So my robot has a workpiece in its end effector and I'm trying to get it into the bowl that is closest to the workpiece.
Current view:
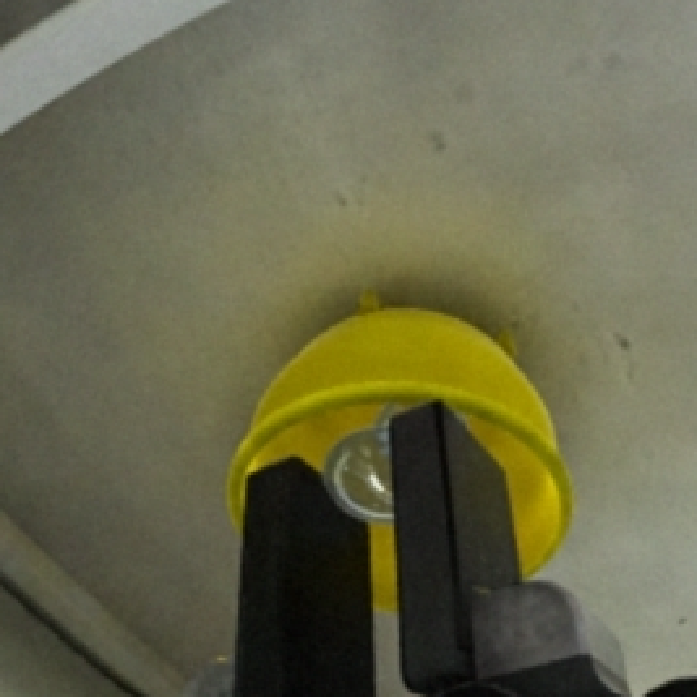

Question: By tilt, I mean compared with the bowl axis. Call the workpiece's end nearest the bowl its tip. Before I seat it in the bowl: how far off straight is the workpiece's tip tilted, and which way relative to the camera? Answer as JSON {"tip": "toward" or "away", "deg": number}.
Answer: {"tip": "toward", "deg": 7}
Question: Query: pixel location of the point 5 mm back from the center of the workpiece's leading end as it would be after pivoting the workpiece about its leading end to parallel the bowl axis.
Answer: (389, 482)
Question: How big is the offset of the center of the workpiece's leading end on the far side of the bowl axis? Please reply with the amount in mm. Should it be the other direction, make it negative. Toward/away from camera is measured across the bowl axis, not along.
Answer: -19.7
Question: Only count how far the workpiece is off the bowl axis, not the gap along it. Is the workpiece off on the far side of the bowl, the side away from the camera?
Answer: No
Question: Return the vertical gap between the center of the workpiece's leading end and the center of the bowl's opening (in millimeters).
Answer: 3.4
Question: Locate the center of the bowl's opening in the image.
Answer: (399, 522)
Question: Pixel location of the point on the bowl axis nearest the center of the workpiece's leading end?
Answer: (398, 538)
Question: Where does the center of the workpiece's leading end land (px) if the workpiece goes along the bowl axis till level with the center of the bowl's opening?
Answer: (392, 440)
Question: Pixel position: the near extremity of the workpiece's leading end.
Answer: (394, 416)
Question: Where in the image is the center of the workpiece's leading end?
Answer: (391, 457)
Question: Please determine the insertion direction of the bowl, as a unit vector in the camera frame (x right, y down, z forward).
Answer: [0.05, -0.58, 0.81]
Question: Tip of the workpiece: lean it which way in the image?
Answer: Right
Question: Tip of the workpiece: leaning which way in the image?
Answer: Left
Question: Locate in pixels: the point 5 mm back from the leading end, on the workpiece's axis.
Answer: (391, 484)
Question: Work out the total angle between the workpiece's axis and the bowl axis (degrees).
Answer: 8
